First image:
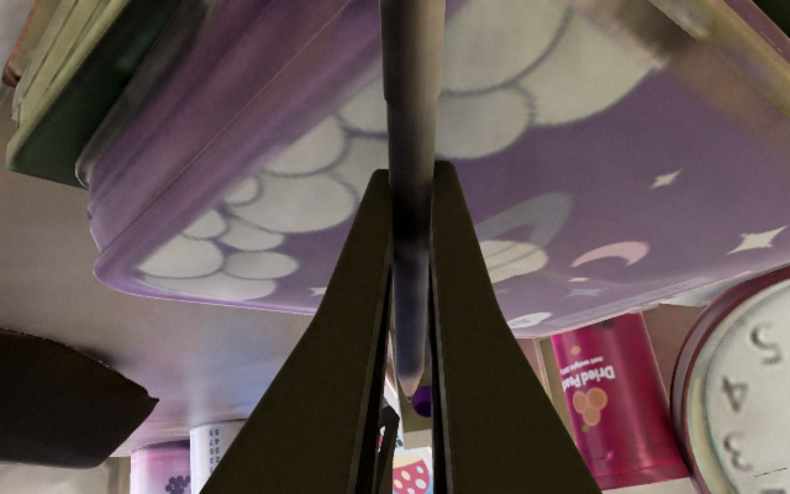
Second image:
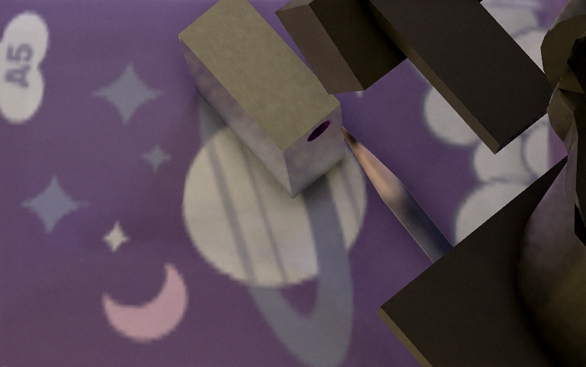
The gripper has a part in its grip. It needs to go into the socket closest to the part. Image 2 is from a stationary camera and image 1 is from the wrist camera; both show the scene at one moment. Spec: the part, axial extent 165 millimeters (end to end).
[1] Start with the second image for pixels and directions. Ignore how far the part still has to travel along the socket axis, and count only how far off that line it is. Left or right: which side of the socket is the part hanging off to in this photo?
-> right

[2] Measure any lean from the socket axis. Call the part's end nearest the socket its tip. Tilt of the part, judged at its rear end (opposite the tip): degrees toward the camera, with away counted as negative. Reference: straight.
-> -11°

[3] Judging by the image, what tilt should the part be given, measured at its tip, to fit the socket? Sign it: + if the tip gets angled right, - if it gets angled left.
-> -3°

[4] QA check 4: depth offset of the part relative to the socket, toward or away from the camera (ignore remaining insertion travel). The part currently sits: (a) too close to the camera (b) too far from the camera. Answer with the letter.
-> b

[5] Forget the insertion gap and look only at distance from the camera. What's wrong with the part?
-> Too far from the camera.
